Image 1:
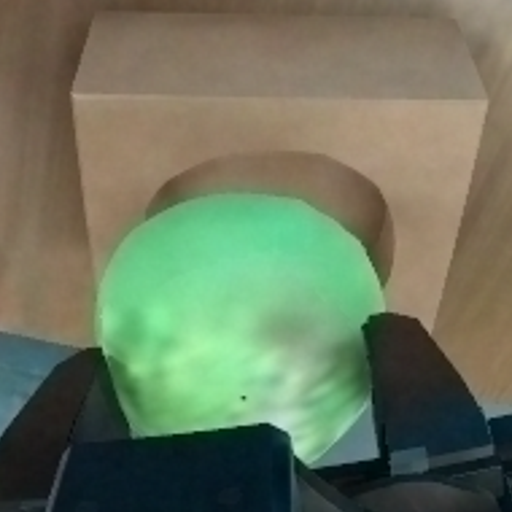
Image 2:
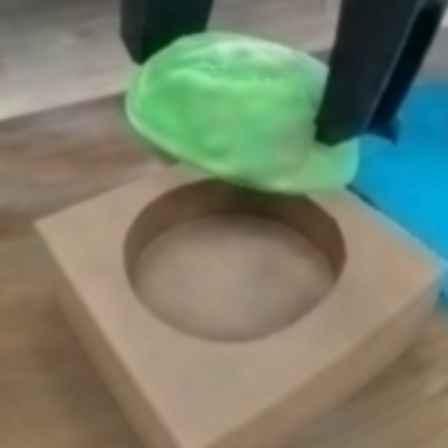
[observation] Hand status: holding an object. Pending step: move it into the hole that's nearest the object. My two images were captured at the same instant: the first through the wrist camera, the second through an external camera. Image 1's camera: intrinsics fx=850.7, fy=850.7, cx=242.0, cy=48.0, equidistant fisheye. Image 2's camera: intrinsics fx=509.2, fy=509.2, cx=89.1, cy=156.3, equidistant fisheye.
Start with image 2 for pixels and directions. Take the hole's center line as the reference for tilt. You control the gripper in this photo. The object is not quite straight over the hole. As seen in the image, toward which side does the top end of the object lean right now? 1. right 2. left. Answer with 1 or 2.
1
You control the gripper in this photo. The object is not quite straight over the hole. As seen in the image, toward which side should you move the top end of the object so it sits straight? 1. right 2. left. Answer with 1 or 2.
2
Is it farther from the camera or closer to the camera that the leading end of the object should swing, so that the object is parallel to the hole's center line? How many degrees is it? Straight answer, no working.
17° farther
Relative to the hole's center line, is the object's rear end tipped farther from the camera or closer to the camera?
farther
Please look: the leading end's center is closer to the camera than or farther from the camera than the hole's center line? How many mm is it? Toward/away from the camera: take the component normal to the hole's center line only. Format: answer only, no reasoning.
8 mm farther
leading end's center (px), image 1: (244, 331)
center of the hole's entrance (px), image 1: (270, 253)
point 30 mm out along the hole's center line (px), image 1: (272, 351)
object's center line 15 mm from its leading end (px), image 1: (241, 365)
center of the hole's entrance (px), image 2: (233, 245)
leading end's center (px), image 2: (238, 143)
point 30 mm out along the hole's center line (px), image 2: (237, 157)
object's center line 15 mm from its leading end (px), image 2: (255, 88)
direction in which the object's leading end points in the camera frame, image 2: [-0.21, 0.91, 0.36]
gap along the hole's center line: 29 mm
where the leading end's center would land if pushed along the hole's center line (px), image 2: (235, 226)
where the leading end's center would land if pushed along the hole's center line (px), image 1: (244, 237)
